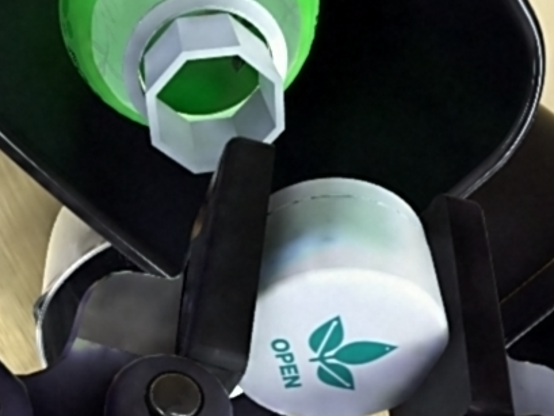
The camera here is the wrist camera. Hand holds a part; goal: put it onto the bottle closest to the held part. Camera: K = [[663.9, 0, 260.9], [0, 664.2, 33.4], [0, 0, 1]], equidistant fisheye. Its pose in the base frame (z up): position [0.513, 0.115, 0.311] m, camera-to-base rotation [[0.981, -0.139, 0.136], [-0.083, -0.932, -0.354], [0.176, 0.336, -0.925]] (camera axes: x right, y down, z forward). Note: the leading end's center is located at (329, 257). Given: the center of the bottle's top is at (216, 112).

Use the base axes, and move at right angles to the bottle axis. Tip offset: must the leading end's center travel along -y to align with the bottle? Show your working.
Move right ≈ -9.0 mm, along [0.98, 0.20, 0.00]
Move farther from the camera ≈ -18.4 mm, along [0.20, -0.98, 0.00]
y: -9.0 × 0.2 + -18.4 × -0.98 = 16.2 mm
Answer: No

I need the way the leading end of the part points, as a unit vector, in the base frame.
[0.21, -0.02, -0.98]

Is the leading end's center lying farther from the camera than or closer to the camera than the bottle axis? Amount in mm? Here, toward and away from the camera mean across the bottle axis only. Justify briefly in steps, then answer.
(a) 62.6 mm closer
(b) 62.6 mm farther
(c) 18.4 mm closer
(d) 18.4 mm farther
Leading end at (329, 257), bottle at (216, 112)
Gap along the axis ≈ 22.5 mm
Pushed straight on, it lands at (296, 180)
Its miss has a component of 90.8 px farther from the camera
Scale that way ≈ 4.93 px/mm
Offset = 90.8 / 4.93 = 18.4 mm
Answer: d

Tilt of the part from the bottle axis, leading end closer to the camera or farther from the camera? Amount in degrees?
Farther, 4 deg

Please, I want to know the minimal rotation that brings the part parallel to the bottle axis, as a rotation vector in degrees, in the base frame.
[1, 12, 0]

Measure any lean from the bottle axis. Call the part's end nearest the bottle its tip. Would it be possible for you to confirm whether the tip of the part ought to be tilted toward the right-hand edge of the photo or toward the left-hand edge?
It ought to be tilted toward the left-hand edge.

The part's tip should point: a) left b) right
a

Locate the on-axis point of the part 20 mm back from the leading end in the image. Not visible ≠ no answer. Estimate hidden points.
(336, 353)

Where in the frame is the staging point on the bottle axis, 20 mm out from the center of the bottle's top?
(233, 175)

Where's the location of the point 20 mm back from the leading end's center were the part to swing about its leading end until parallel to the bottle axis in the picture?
(368, 350)

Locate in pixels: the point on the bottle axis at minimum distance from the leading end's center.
(236, 184)
